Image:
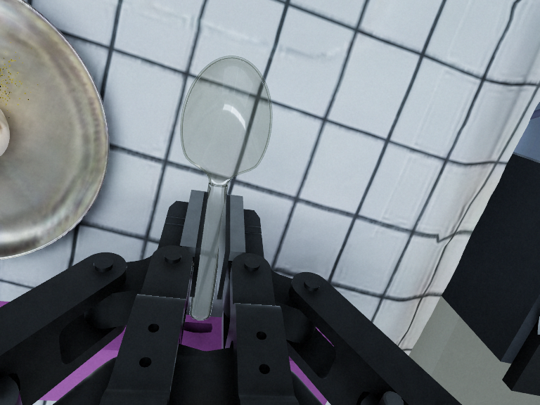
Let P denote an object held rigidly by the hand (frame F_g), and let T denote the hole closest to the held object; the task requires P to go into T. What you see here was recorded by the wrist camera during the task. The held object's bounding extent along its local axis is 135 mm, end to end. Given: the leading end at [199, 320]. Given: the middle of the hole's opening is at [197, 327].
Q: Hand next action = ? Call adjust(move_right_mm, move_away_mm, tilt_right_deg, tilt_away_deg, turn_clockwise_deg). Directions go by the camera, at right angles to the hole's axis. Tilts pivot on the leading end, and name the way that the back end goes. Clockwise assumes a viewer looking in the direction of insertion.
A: adjust(-0.3, -2.2, 0, 1, 0)
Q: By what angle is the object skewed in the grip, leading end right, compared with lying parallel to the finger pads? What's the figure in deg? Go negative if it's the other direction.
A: 0.7
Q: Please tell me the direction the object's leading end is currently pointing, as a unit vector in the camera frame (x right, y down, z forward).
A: [-0.18, 0.78, 0.60]
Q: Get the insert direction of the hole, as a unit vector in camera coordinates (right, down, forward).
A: [-0.19, 0.79, 0.59]
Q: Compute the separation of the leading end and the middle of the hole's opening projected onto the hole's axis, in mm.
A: 3.4
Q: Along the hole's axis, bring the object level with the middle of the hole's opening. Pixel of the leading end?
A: [198, 324]
